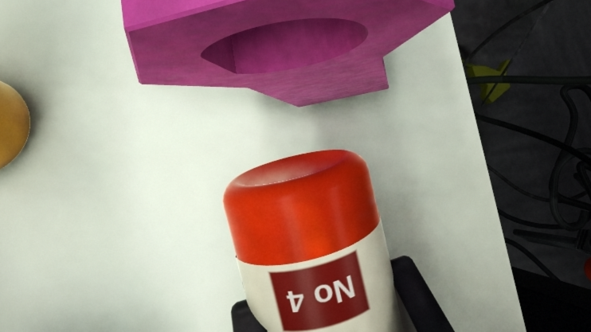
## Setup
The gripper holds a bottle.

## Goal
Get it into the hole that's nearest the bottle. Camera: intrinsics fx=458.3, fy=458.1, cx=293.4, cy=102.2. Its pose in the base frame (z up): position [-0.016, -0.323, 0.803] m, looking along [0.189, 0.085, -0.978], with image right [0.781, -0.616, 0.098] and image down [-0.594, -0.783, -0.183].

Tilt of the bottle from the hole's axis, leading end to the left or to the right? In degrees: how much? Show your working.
Leading end at (290,166)
30 mm back along its center line: (322,295)
If it were straight, that would be at (313,309)
The difference has a component of 10.9 px to the right
At about 4.62 px/mm, that's 10.9 / 4.62 = 2.4 mm
Its back end leans asin(2.4 / 30) = 5° that way, so its leading end points to the left
=> 5 deg left
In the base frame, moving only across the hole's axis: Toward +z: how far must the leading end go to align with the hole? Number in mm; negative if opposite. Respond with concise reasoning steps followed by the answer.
Move to the right ≈ 2.8 mm, along [0.87, -0.48, 0.11]
Move away from the viewer ≈ -3.3 mm, along [0.10, -0.05, -0.99]
z: 2.8 × 0.11 + -3.3 × -0.99 = 3.6 mm
=> +3.6
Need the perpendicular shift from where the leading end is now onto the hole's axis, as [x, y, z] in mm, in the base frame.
[2.1, -1.2, 3.6]
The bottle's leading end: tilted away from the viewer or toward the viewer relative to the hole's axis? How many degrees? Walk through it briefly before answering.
If it were straight, the bottle would be seen about 88° from end-on
It's seen about 101° from end-on
Its back end leans 101 - 88 = 13° away from the viewer, so its leading end points toward the viewer
=> 13 deg toward
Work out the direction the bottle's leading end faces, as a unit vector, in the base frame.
[0.38, 0.90, 0.21]
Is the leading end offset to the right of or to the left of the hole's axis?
Left
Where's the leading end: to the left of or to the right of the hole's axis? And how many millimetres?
2.8 mm left
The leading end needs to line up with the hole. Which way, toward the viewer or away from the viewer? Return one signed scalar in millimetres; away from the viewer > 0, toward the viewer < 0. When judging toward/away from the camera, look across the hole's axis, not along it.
-3.3
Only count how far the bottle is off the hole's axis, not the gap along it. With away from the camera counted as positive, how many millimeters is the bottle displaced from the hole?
3.3 mm
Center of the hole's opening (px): (284,50)
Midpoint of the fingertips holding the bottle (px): (323,302)
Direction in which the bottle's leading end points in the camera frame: [-0.24, -0.97, -0.06]
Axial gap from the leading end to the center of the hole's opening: 25.3 mm
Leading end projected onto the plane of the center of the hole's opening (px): (272,56)
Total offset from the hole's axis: 4.4 mm
